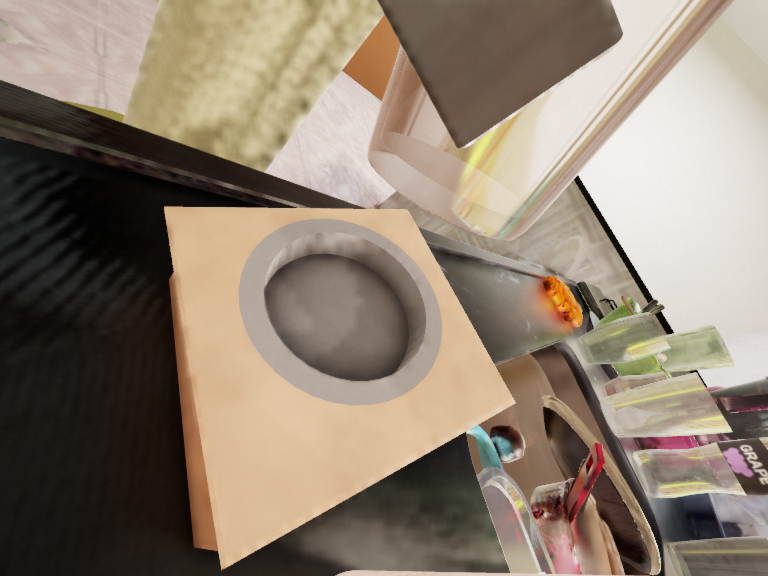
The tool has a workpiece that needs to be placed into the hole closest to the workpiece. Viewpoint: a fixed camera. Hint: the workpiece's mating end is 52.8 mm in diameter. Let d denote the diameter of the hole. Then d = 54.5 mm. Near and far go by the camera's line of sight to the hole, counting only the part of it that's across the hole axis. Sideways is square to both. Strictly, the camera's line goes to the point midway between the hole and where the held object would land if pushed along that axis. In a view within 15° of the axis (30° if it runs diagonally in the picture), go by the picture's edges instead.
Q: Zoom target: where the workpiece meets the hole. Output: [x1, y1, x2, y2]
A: [110, 20, 580, 490]
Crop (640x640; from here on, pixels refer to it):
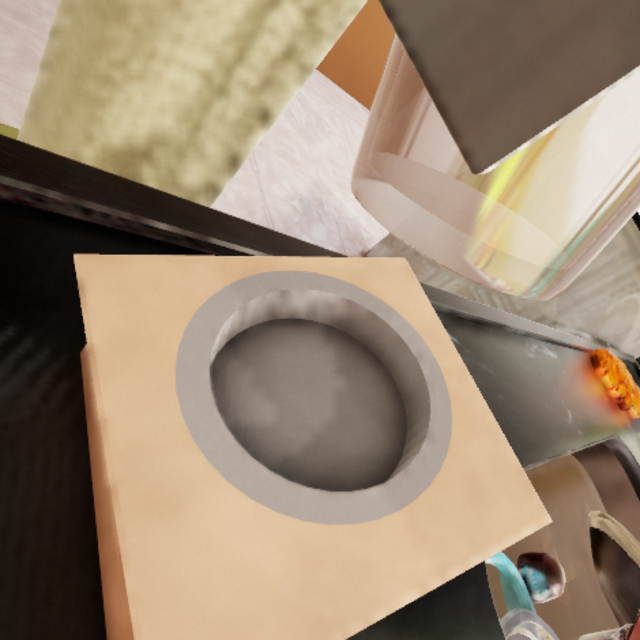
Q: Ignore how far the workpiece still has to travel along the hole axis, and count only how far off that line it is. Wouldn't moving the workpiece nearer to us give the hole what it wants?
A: Yes
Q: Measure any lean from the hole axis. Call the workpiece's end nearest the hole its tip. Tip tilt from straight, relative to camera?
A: 15° toward the camera.
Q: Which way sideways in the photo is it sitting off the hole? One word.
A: right
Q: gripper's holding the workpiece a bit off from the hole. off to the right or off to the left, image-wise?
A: to the right
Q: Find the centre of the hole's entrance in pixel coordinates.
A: x=331, y=377
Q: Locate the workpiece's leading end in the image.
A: x=454, y=236
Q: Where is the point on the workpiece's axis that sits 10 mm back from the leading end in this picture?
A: x=479, y=192
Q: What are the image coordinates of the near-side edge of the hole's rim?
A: x=264, y=467
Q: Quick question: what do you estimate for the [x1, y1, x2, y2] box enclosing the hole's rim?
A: [209, 289, 430, 490]
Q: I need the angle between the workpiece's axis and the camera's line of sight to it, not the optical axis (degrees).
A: 76°
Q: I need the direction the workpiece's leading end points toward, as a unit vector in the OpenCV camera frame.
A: [-0.40, 0.73, 0.55]
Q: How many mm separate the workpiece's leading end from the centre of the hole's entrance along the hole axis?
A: 33.7 mm
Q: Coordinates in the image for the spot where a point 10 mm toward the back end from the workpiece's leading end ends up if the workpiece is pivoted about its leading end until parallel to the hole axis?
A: x=482, y=199
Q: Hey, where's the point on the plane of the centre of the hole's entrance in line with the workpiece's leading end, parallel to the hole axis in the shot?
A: x=387, y=326
